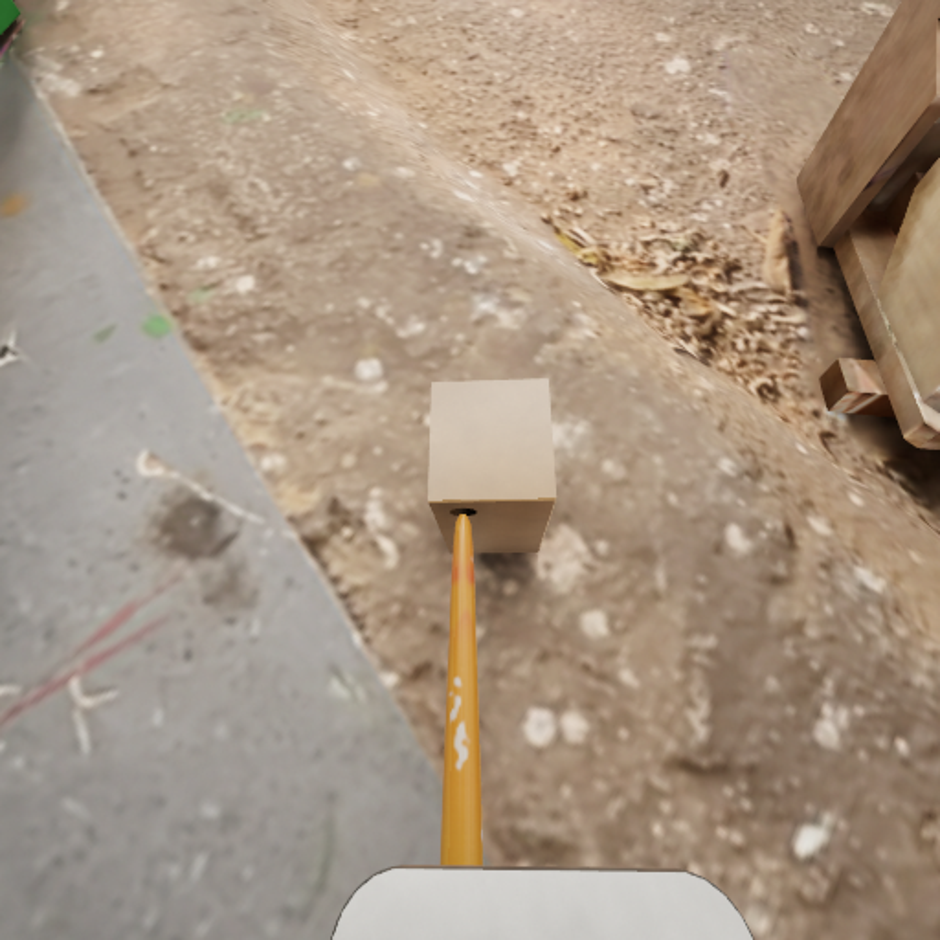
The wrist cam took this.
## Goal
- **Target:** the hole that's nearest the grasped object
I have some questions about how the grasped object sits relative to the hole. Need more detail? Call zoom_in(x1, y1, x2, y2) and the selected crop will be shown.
zoom_in(370, 430, 560, 620)
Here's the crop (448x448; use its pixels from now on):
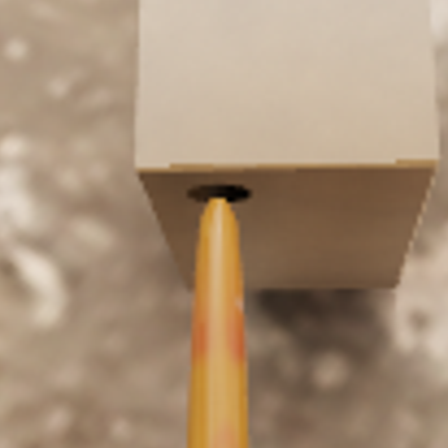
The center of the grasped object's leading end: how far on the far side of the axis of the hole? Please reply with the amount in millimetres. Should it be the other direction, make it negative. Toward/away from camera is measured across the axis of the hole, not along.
-7.9
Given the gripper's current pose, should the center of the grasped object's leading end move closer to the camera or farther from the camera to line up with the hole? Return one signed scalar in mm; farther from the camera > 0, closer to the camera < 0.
7.9
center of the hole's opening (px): (219, 193)
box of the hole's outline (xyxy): [186, 184, 251, 203]
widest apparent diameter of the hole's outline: 65 px
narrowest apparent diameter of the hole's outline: 19 px
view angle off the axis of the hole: 73°
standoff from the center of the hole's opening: 3.2 mm
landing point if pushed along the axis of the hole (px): (218, 175)
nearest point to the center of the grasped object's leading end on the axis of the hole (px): (219, 217)
